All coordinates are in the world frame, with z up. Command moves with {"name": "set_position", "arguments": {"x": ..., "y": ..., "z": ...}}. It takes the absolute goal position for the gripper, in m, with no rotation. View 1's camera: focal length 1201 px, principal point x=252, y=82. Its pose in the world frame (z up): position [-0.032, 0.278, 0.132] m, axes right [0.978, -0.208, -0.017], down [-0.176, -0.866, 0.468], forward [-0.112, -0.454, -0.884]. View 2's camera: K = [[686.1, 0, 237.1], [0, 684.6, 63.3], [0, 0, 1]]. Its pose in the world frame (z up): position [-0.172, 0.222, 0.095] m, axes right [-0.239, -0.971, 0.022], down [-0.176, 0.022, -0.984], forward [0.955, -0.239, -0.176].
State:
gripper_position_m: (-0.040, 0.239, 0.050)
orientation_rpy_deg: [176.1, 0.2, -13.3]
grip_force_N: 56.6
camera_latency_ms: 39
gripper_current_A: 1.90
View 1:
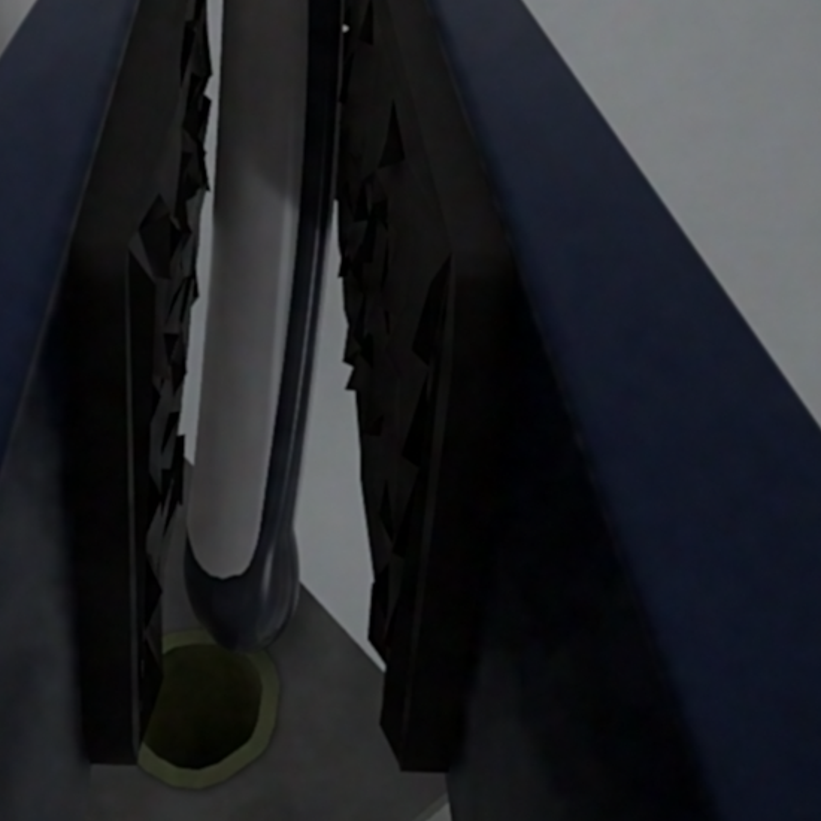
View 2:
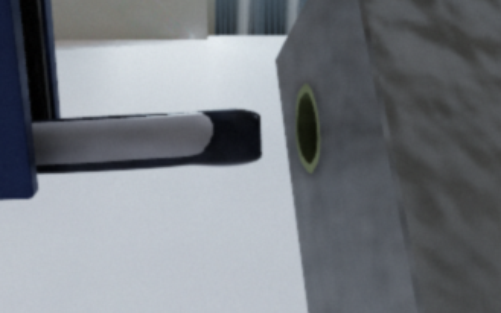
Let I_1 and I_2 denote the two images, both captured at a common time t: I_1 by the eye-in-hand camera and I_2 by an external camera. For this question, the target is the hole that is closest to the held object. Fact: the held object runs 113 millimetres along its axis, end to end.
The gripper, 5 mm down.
{"name": "set_position", "arguments": {"x": -0.040, "y": 0.239, "z": 0.045}}
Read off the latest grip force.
56.6 N
